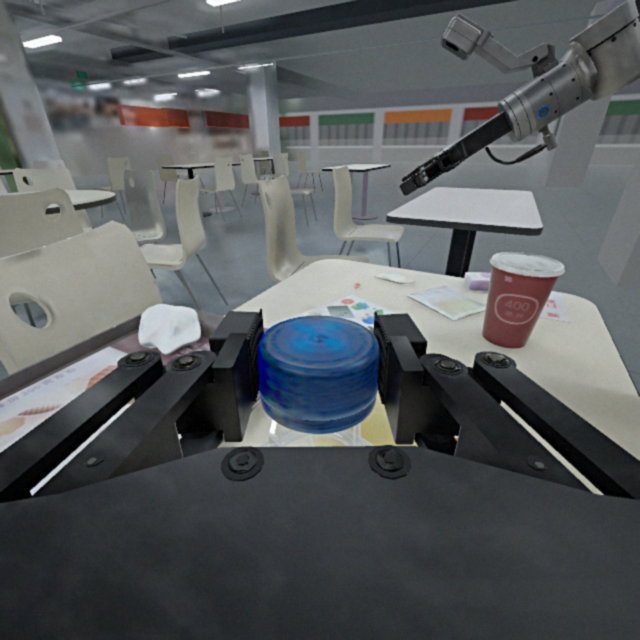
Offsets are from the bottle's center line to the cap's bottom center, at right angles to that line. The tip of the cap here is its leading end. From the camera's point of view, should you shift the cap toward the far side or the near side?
The near side
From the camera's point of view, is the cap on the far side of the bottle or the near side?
The far side
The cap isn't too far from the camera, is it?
Yes, it is.
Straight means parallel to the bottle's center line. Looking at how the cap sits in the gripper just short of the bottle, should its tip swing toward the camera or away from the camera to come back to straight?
Its tip should swing 3° away from the camera.
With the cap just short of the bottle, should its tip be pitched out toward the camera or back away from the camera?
Back away from the camera
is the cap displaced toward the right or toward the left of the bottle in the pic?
toward the right
